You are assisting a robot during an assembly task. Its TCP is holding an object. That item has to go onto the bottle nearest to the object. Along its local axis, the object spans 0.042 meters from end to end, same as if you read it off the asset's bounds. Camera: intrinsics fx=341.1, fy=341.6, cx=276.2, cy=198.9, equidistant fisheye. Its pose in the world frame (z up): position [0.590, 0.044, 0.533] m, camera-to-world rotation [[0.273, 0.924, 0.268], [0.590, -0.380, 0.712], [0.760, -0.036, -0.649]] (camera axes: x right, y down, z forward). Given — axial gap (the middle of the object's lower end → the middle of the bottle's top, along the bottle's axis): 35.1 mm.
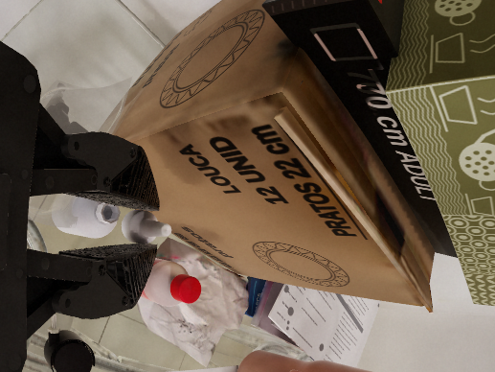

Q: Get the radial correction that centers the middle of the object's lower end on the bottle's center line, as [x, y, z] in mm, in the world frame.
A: [-8.6, 1.1, 0.0]
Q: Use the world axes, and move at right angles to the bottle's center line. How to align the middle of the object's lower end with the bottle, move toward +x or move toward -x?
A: -x
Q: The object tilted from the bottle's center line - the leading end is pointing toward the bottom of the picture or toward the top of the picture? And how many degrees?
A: 1° up
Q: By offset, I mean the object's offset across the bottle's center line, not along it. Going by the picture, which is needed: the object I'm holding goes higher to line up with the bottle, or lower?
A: higher
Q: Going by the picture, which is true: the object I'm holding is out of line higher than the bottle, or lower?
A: lower
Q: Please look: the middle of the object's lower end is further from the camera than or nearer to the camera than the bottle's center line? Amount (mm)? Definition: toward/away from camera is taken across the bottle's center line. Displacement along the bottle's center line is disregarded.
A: 2.7 mm further
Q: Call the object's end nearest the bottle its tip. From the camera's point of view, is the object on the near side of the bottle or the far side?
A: The far side.
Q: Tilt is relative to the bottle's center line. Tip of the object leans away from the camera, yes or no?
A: Yes
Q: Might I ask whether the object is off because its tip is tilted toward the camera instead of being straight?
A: No
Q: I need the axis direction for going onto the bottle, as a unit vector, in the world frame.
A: [0.00, 0.00, -1.00]
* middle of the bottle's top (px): (110, 212)
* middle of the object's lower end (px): (135, 226)
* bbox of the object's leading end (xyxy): [120, 210, 150, 242]
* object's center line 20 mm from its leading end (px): (149, 228)
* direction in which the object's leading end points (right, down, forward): [-0.71, 0.02, 0.71]
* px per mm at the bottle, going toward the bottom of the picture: 1.5
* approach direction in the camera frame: [-0.76, 0.04, 0.65]
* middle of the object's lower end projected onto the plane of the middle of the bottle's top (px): (114, 224)
